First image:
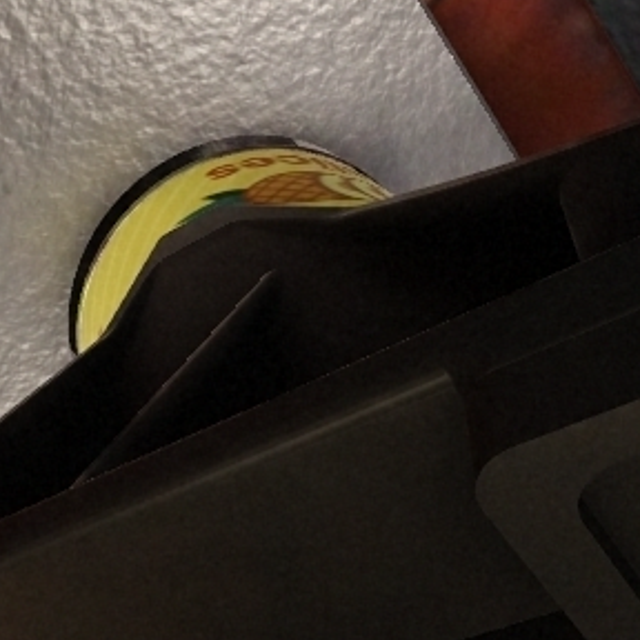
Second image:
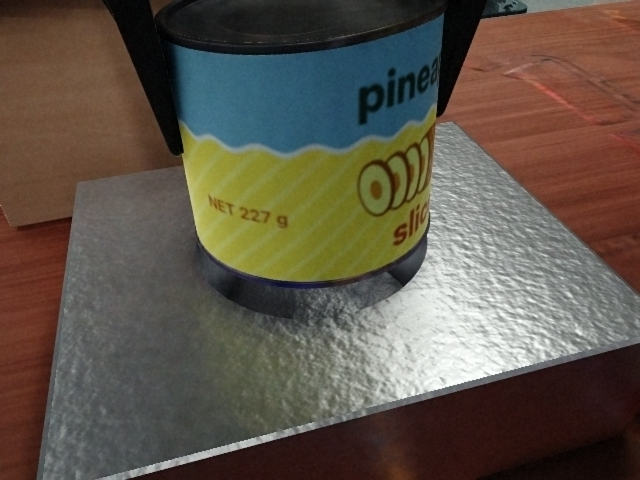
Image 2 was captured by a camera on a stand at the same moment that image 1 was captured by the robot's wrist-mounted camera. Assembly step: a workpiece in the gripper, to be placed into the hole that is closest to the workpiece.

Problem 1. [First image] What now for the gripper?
Tilt the workpiece's tail end 3 degrees right, pivoting on its leading end. Then guide it straight in.
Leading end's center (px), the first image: (258, 320)
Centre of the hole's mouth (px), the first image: (246, 308)
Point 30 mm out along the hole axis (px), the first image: (311, 375)
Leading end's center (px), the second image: (312, 215)
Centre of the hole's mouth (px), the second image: (311, 234)
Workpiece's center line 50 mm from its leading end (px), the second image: (302, 27)
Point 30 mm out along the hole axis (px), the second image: (306, 140)
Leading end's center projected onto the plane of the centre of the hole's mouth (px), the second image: (313, 234)
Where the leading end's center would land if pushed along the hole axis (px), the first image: (245, 306)
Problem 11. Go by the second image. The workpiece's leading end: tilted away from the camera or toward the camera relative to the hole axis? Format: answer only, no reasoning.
Toward
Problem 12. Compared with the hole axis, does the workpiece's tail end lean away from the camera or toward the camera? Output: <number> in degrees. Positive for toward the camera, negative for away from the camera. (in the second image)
-4
